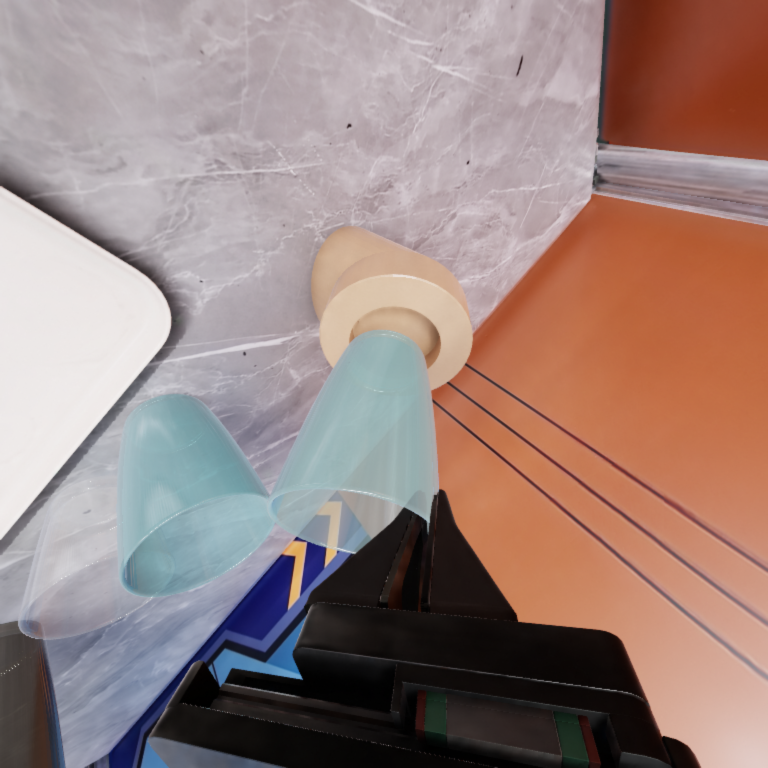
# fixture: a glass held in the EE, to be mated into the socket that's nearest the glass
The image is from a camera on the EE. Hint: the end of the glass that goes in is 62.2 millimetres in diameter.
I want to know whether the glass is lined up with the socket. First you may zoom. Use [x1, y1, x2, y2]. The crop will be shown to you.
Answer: [290, 230, 600, 540]
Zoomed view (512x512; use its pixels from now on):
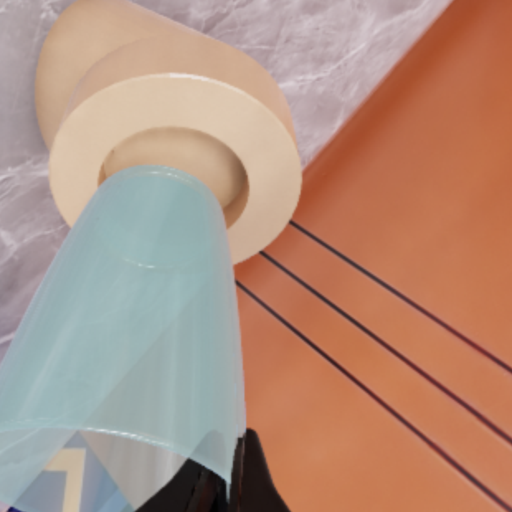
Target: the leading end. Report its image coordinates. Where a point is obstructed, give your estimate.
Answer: [157, 217]
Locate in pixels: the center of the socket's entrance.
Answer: [172, 191]
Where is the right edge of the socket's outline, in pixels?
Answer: [247, 199]
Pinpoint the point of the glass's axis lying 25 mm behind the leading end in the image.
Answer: [148, 259]
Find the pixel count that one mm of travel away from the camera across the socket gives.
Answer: 1.8
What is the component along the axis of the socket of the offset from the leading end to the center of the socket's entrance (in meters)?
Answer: 0.0094
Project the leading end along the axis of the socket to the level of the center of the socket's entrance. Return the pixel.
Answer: [159, 202]
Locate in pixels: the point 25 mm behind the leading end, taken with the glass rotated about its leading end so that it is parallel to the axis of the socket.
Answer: [152, 259]
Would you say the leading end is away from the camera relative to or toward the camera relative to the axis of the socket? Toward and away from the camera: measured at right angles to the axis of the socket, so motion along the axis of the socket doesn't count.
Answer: away
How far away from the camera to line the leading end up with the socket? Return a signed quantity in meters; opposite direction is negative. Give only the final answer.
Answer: -0.0068
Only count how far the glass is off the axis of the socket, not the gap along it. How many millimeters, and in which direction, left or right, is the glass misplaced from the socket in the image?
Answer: 5.4 mm, left
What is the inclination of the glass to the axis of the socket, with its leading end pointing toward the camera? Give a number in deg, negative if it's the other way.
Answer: 1
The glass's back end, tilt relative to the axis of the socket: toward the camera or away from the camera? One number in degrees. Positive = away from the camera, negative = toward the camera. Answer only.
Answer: 1
